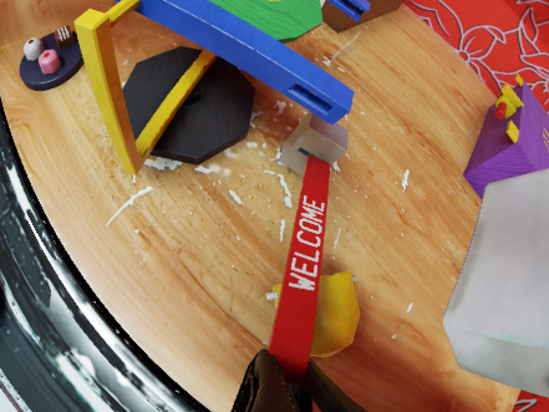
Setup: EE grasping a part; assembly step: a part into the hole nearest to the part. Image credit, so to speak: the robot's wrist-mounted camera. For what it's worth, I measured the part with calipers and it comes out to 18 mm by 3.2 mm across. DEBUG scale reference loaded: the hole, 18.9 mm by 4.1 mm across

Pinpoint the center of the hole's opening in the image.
(309, 154)

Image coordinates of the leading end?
(319, 158)

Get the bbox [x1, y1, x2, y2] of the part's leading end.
[308, 153, 329, 164]

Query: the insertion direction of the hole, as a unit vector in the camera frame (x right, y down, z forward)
[0.19, -0.67, 0.72]

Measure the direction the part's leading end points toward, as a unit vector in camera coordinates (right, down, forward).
[0.15, -0.58, 0.80]

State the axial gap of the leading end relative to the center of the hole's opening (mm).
3.7 mm

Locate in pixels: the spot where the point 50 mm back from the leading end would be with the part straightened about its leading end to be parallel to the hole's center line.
(309, 211)

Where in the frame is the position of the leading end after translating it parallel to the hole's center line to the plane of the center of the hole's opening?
(319, 155)

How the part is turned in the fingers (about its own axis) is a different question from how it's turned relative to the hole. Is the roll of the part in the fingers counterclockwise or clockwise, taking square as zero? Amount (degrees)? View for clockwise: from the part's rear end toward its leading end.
Counterclockwise, 5 degrees

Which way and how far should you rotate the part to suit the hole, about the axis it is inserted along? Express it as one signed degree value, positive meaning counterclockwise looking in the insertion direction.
-11°

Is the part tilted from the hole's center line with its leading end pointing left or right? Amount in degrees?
Left, 1 degree

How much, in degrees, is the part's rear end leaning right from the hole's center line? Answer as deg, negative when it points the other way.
1

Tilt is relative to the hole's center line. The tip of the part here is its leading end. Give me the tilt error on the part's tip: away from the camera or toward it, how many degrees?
Away from the camera, 7°

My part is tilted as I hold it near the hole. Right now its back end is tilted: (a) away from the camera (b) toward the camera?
b

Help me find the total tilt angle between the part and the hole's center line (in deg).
7 degrees
